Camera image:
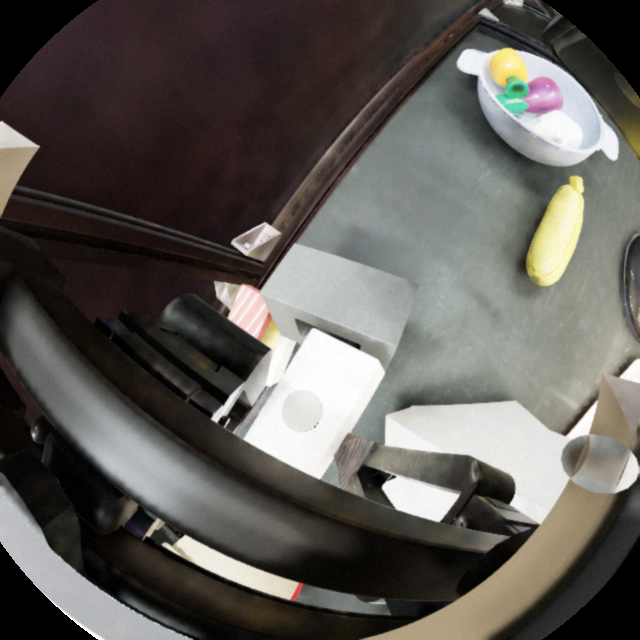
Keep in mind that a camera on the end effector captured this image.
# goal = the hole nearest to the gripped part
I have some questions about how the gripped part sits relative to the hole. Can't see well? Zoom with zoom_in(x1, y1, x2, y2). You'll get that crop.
zoom_in(220, 260, 500, 540)
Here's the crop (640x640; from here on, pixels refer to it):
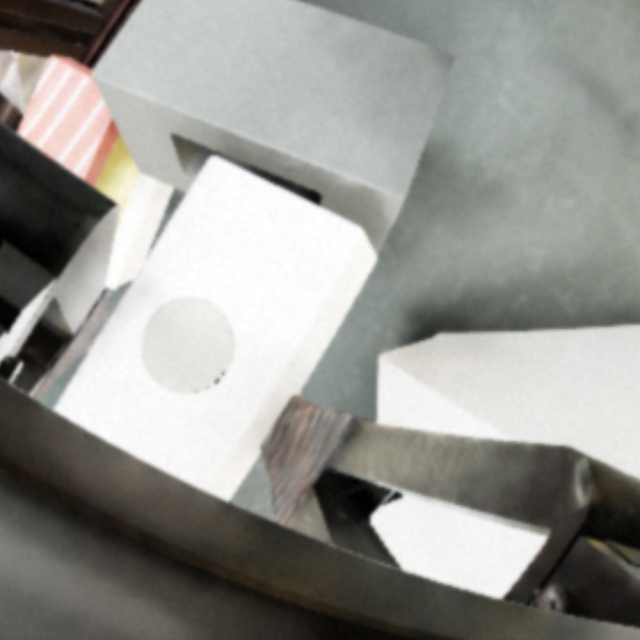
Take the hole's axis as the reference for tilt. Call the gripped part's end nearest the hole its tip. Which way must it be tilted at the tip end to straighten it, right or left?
left
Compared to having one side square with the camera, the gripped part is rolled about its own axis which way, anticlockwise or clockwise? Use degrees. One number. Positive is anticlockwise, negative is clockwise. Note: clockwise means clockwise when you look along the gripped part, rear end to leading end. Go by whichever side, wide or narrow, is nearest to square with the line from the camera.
22
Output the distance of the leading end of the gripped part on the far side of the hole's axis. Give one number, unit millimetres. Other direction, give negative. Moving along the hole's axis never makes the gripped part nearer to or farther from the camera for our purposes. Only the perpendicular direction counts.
-17.4
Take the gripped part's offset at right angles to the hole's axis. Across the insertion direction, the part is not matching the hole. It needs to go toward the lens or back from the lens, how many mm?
Back from the lens, 17.4 mm.
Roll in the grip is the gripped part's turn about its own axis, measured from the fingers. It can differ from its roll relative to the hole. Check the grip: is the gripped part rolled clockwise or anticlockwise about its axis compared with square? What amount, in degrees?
Anticlockwise, 34°
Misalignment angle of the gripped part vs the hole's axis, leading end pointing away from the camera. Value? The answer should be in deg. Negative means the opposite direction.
-11
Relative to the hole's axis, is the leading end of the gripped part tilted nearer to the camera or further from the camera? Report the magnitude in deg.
Nearer, 11°
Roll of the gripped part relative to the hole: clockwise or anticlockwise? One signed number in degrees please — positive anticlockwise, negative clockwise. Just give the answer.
13
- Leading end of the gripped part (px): (297, 205)
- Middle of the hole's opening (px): (246, 182)
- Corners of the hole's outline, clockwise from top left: (169, 131), (322, 193), (316, 229), (183, 173)
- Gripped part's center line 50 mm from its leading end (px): (172, 409)
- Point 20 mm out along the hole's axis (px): (208, 255)
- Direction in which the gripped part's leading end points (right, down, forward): [0.52, -0.83, 0.20]
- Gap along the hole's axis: 5.7 mm
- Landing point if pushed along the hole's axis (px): (308, 182)
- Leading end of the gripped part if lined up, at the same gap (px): (235, 203)
